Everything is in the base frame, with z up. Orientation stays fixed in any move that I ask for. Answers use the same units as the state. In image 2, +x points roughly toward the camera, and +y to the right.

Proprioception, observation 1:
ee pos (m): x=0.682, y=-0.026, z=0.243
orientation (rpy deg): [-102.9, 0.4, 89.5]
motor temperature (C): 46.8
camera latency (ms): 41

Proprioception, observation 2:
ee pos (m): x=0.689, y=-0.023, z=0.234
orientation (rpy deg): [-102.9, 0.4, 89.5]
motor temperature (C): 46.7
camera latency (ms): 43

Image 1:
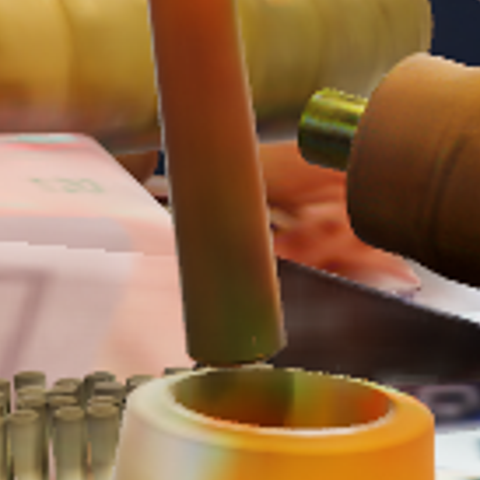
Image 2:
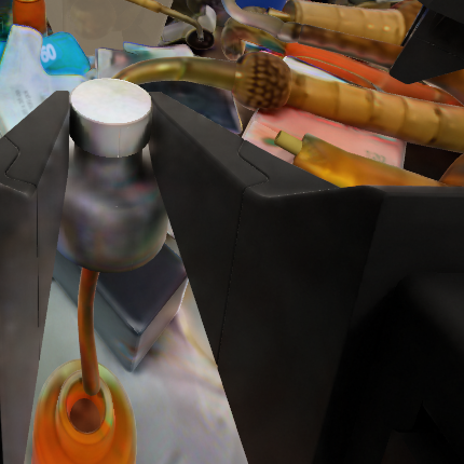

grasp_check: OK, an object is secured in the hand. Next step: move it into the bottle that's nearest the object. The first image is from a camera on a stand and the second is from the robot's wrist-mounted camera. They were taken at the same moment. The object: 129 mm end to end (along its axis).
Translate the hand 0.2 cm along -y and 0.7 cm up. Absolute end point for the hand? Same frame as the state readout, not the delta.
x=0.689, y=-0.025, z=0.241

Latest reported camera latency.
43 ms
